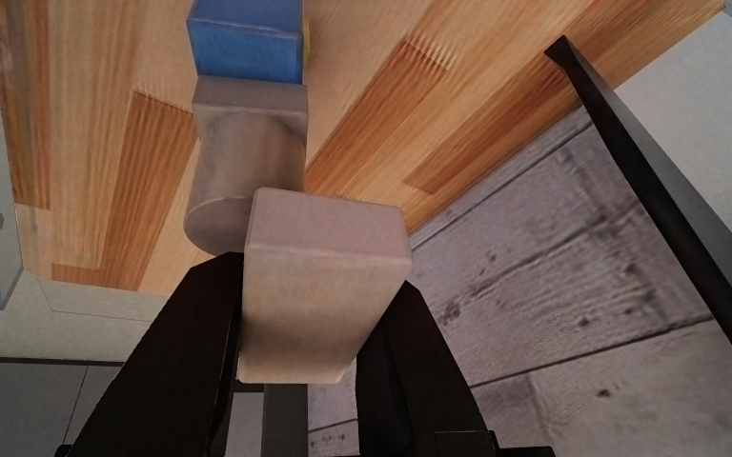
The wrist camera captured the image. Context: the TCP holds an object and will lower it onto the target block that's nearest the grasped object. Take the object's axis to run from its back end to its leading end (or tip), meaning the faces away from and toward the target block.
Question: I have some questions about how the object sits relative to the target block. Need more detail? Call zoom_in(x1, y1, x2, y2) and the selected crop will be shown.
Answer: zoom_in(110, 27, 540, 457)
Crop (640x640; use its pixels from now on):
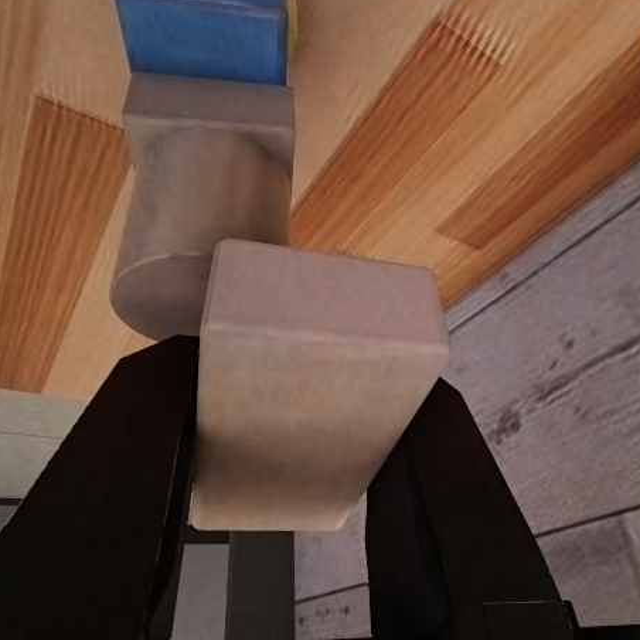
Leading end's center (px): (296, 377)
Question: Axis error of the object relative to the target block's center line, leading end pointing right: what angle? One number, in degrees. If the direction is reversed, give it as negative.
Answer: 3
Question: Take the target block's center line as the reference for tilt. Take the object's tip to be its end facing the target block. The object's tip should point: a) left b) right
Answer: a
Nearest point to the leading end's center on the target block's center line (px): (199, 366)
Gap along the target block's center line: 10.7 mm
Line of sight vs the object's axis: 57°
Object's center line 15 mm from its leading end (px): (293, 461)
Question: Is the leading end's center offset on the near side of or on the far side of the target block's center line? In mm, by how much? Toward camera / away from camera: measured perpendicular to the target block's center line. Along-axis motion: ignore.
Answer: Far side, 4.0 mm
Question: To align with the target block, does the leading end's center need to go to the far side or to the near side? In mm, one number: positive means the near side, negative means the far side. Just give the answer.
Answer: 4.0
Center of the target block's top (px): (204, 309)
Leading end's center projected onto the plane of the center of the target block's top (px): (295, 324)
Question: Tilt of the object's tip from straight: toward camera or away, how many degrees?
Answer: Away, 7°
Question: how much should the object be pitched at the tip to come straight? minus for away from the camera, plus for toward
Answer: +7°
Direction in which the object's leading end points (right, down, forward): [-0.08, -0.75, 0.66]
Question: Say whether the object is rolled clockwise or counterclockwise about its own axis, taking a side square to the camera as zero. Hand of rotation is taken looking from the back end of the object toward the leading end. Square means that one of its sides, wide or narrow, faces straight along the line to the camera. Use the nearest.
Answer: Clockwise
